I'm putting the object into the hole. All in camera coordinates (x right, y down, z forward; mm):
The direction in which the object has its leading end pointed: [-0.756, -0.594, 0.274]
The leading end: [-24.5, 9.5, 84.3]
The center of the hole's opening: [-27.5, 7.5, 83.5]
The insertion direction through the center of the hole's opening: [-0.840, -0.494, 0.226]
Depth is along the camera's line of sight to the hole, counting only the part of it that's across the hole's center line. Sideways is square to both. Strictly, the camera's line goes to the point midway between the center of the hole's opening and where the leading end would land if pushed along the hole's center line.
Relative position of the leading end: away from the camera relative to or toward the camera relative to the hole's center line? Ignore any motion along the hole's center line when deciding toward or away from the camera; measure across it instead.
Away

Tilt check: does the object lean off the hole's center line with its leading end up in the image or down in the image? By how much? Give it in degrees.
Up, 7.9°

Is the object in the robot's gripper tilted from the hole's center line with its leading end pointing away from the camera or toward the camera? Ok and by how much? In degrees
Away, 1.0°
